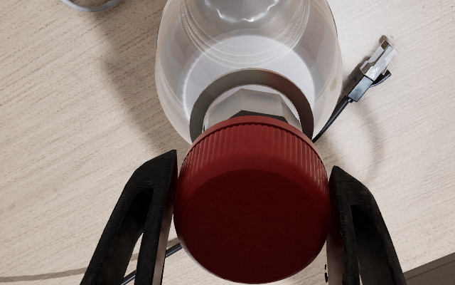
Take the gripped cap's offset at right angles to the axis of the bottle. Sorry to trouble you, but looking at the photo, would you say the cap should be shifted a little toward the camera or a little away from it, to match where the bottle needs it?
away
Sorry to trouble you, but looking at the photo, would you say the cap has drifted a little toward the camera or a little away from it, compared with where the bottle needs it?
toward
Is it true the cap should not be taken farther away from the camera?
No
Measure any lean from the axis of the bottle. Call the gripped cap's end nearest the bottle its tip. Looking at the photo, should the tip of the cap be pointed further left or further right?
It should be pointed further left.
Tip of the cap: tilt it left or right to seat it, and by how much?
Left by 3°
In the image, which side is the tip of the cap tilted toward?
Right
